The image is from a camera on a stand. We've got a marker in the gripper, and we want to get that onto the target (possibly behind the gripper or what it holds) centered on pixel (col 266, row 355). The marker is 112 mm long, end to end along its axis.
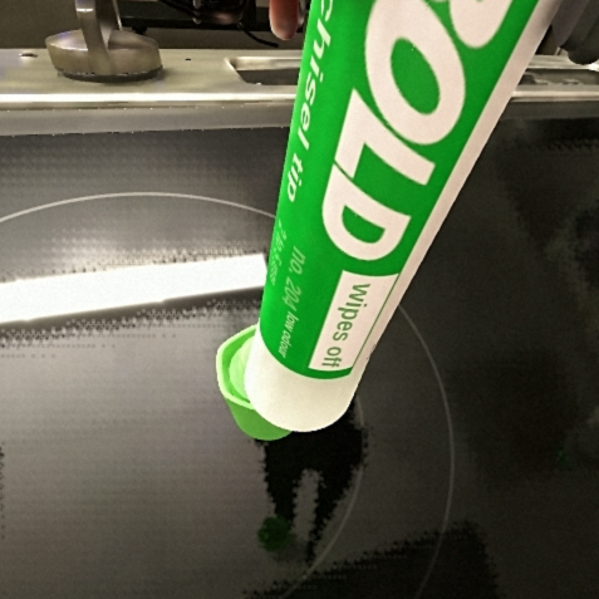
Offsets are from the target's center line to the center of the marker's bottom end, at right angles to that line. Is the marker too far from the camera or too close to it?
Too close to the camera, by 6.6 mm.
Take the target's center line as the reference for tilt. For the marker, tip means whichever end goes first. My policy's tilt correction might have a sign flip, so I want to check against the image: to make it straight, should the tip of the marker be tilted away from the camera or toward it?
The tip should be tilted away from the camera.
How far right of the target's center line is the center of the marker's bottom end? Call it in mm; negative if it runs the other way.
+6.0
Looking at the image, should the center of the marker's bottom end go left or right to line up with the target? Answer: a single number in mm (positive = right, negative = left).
-6.0
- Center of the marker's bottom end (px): (300, 382)
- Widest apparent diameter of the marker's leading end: 109 px
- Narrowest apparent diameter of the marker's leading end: 94 px
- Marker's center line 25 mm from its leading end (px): (327, 304)
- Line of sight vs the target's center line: 26°
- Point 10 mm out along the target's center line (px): (265, 329)
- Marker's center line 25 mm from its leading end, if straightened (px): (306, 310)
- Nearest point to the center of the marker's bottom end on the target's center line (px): (266, 348)
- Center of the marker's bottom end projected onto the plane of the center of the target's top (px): (299, 388)
